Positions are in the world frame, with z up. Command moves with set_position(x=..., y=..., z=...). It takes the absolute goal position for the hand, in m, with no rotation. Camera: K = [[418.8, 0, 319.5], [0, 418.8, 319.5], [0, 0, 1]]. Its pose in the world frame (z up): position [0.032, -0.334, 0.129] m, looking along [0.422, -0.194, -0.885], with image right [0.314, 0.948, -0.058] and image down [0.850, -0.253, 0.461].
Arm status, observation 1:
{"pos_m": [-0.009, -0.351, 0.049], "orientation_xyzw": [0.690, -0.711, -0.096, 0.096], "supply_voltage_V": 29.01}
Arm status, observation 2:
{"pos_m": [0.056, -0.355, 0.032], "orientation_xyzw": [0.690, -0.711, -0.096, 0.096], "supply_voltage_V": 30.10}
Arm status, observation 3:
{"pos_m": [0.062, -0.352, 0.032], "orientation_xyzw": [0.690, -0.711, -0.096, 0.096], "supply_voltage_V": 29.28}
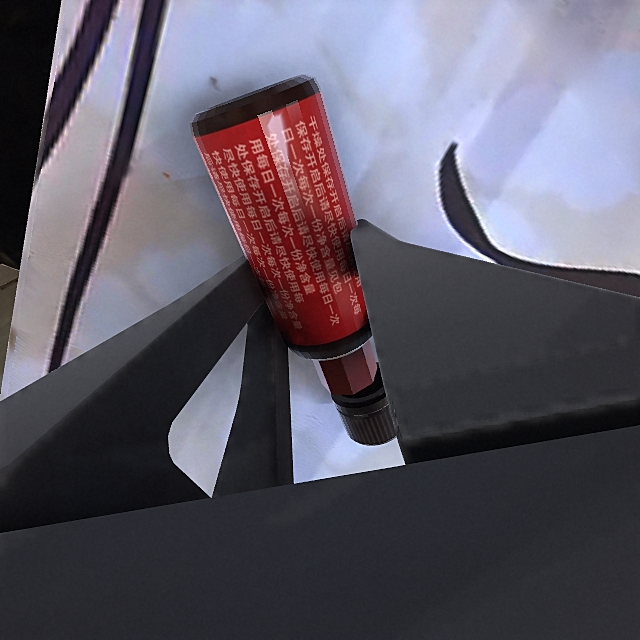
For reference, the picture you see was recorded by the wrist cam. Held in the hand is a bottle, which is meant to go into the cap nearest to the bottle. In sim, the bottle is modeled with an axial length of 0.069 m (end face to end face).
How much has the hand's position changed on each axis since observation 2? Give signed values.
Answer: [0.006, 0.003, 0.000]
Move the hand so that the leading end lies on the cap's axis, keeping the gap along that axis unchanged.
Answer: set_position(x=0.062, y=-0.351, z=0.025)
